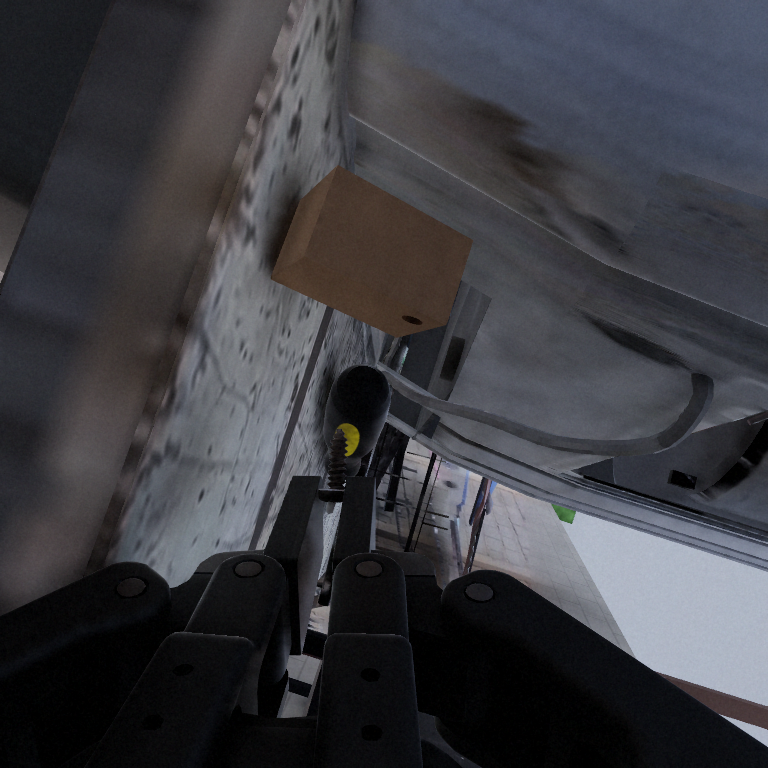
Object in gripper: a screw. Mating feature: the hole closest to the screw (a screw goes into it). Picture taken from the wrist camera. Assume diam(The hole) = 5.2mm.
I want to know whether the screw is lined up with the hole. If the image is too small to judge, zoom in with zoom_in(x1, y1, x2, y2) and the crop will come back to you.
zoom_in(260, 240, 540, 520)
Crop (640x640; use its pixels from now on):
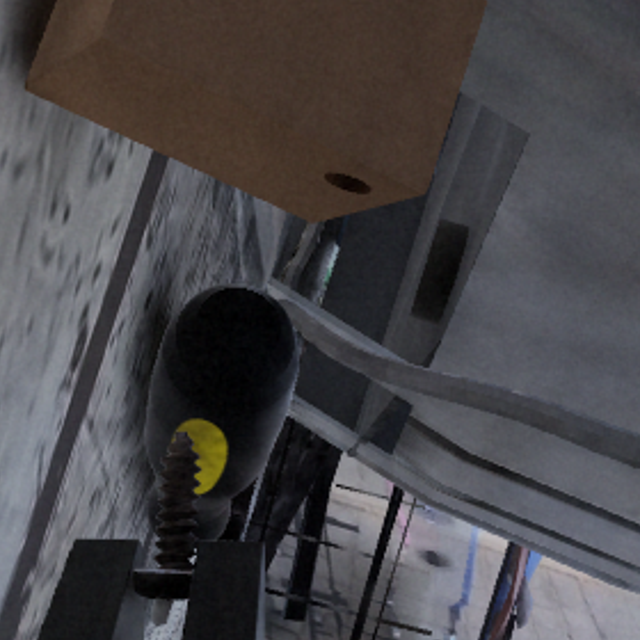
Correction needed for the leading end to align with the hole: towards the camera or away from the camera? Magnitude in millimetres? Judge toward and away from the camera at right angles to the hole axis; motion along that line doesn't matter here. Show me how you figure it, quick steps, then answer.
Leading end at (181, 431), hole at (347, 183)
Gap along the axis ≈ 29.8 mm
Pushed straight in, it lands at (272, 165)
Its miss has a component of 6.9 px away from the camera
Scale that way ≈ 2.85 px/mm
Offset = 6.9 / 2.85 = 2.4 mm
Answer: 2.4 mm towards
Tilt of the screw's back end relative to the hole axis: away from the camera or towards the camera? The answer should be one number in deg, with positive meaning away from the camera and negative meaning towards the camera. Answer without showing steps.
1
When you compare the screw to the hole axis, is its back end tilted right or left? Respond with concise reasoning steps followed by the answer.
Leading end at (181, 431)
10 mm back along its center line: (175, 530)
If it were straight, that would be at (149, 525)
The difference has a component of 26.1 px right
At about 9.96 px/mm, that's 26.1 / 9.96 = 2.6 mm
Its back end leans asin(2.6 / 10) = 15° that way, so its leading end points left
Answer: right
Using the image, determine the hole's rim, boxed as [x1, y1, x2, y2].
[324, 172, 371, 193]
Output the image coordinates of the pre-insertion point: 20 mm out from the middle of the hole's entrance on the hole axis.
(288, 363)
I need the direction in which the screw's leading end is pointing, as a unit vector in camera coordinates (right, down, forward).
[0.05, -0.98, 0.18]
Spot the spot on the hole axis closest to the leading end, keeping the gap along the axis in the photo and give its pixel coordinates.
(258, 454)
